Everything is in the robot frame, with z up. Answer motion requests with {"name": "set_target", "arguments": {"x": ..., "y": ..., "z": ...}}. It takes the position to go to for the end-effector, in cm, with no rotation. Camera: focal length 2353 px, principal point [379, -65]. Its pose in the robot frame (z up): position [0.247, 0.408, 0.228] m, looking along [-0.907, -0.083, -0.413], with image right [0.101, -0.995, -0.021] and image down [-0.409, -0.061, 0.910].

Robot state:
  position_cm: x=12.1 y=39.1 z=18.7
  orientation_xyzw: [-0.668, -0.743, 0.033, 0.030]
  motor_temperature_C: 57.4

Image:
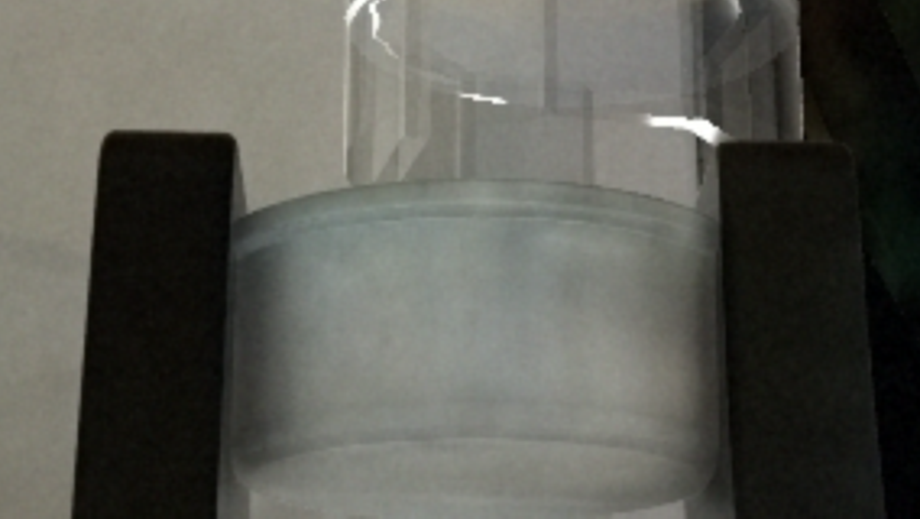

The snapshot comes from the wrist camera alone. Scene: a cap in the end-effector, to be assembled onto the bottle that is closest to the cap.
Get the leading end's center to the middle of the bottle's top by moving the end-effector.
{"name": "set_target", "arguments": {"x": 12.4, "y": 38.6, "z": 18.3}}
